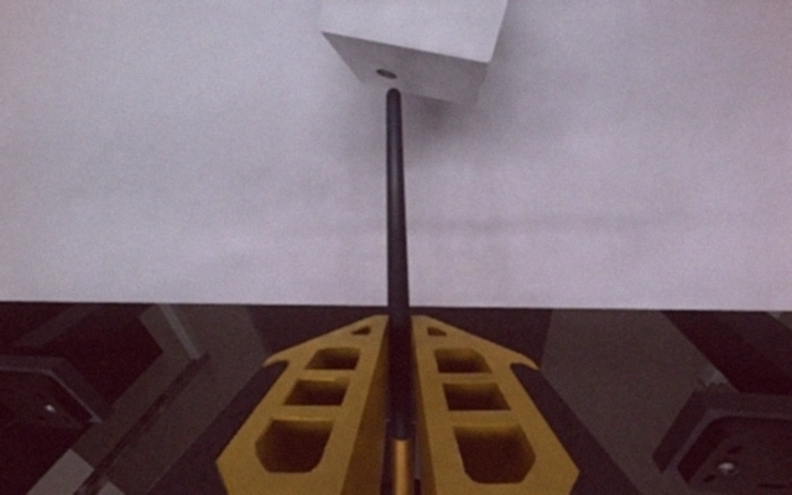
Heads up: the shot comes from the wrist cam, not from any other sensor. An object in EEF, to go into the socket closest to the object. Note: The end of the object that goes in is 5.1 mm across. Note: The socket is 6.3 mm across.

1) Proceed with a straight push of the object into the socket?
Not yet. Tilt the object's tail end 15° left and 8° away from the camera, pivoting on its leading end. Move the object 2.8 mm left. Then push it straight in.

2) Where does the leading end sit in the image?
(393, 88)

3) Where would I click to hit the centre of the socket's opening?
(386, 74)

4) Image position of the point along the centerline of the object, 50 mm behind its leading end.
(397, 257)

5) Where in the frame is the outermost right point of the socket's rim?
(397, 77)

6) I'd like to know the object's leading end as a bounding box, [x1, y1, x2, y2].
[386, 85, 400, 91]

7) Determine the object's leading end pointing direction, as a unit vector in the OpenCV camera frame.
[-0.03, -0.99, -0.11]

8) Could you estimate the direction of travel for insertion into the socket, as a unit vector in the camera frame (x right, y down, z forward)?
[0.24, -0.95, -0.22]

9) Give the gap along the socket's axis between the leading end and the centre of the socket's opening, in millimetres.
3.2 mm

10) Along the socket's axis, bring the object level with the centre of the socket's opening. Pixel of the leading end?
(395, 77)
